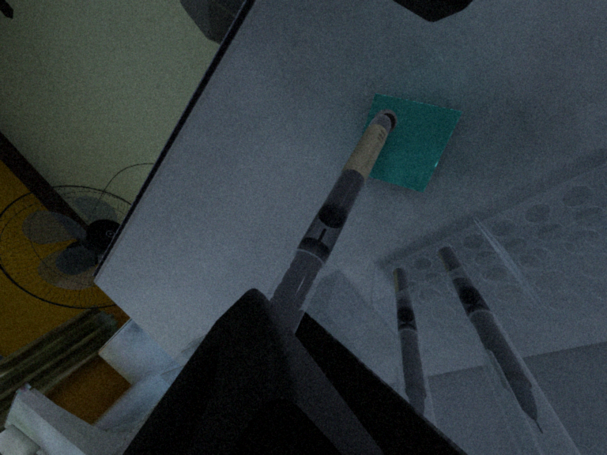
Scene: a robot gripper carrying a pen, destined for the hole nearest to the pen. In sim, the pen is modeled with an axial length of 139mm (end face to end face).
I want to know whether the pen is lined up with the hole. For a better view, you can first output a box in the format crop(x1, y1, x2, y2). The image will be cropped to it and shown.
crop(330, 80, 450, 200)
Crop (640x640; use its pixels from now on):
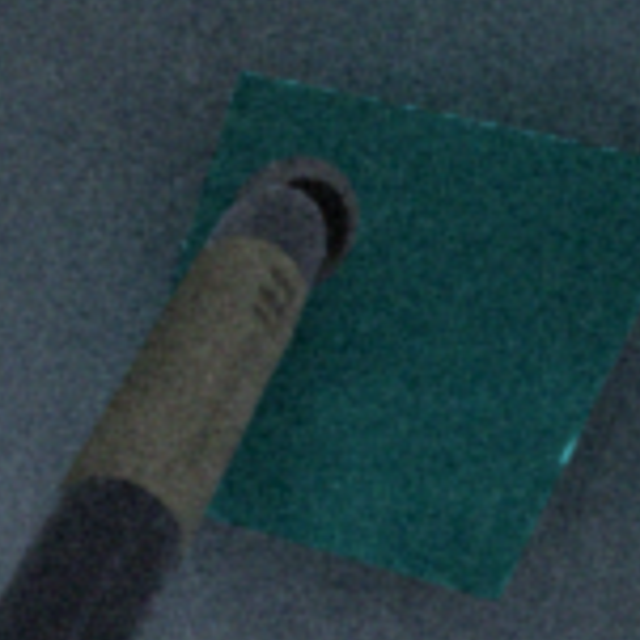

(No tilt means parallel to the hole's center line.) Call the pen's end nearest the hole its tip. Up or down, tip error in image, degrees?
Up 27.5°

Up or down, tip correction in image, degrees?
Down 27.5°

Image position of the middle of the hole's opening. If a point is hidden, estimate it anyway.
(290, 227)

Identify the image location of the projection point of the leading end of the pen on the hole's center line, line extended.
(285, 224)

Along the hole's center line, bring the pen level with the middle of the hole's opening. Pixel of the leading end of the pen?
(283, 232)

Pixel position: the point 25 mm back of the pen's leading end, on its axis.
(192, 387)

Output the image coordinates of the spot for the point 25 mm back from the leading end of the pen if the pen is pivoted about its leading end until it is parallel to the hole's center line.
(260, 224)

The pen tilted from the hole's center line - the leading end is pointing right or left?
Right

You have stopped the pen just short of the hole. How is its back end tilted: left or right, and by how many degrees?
Left, 8.8°

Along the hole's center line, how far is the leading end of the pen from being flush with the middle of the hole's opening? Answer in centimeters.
Hard to tell from nearly end-on: probably 0.3 to 1.8 cm. A side view would help.

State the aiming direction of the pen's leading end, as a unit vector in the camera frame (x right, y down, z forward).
[0.44, -0.73, 0.52]

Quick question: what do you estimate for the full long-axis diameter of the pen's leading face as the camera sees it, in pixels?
104

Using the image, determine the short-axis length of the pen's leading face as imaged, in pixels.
97

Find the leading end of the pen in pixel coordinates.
(277, 230)
